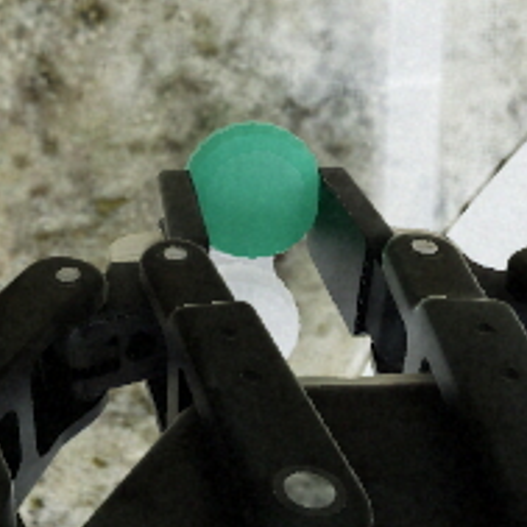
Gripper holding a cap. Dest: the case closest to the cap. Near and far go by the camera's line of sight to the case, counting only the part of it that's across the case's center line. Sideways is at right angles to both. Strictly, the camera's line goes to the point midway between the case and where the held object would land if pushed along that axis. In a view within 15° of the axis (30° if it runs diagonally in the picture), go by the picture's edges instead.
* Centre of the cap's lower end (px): (249, 187)
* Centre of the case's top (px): (245, 210)
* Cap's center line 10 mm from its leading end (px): (255, 198)
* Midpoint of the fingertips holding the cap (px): (248, 204)
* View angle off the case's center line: 18.8°
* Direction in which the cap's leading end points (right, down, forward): [0.05, -0.27, 0.96]
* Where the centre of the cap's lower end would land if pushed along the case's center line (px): (246, 179)
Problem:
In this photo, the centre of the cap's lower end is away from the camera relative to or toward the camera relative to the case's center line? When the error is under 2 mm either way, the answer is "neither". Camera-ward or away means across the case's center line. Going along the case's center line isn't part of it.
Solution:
Toward
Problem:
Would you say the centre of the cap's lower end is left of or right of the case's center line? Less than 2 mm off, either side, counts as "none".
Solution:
Right
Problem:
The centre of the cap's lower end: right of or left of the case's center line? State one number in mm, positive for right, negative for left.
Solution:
+2.9
